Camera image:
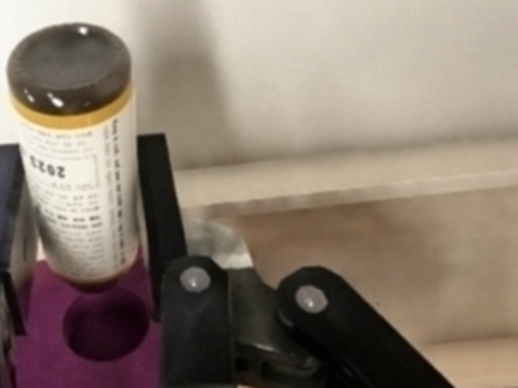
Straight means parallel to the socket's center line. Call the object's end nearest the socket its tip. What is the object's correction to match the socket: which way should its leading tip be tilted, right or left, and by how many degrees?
Right, 2 degrees

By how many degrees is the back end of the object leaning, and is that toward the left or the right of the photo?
2°, toward the right.

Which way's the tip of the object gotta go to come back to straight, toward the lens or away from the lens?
Toward

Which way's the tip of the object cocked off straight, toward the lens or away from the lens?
Away

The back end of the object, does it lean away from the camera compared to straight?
No
